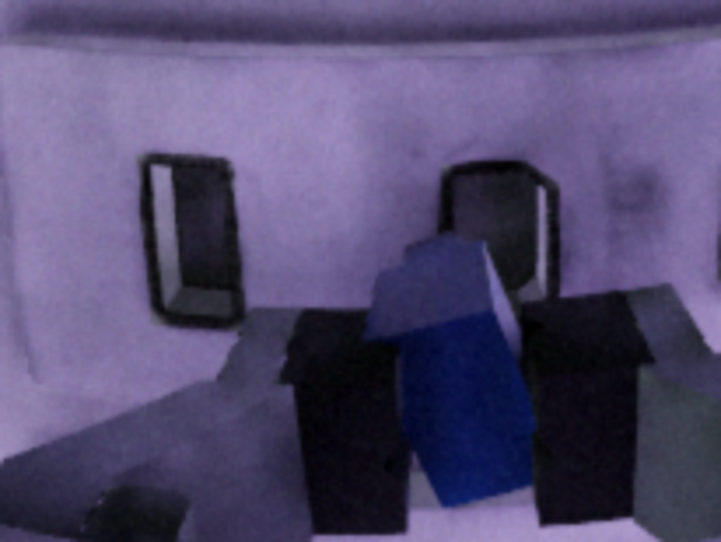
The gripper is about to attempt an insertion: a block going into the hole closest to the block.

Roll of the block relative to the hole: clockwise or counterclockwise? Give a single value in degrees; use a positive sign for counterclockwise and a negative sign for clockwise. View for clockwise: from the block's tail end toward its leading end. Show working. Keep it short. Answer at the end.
Across its leading end, its midline runs from (426, 303) to (491, 283)
Matched to the hole, that would run from (424, 294) to (493, 292)
So it's rolled about 18° counterclockwise
Answer: 18

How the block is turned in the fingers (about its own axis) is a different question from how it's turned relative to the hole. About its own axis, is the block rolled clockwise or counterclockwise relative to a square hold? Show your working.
Across its leading end, its midline runs from (426, 303) to (491, 283)
Square in the fingers, that would run from (424, 295) to (493, 291)
So it's rolled about 17° counterclockwise
Answer: Counterclockwise

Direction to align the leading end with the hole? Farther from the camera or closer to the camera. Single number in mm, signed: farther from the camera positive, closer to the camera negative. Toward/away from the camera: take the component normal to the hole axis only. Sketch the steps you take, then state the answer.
Leading end at (458, 293), hole at (500, 250)
Gap along the axis ≈ 2.7 mm
Pushed straight in, it lands at (458, 284)
Its miss has a component of 28.3 px farther from the camera
Scale that way ≈ 7.27 px/mm
Offset = 28.3 / 7.27 = 3.9 mm
Answer: -3.9

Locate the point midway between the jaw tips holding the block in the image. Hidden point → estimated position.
(464, 356)
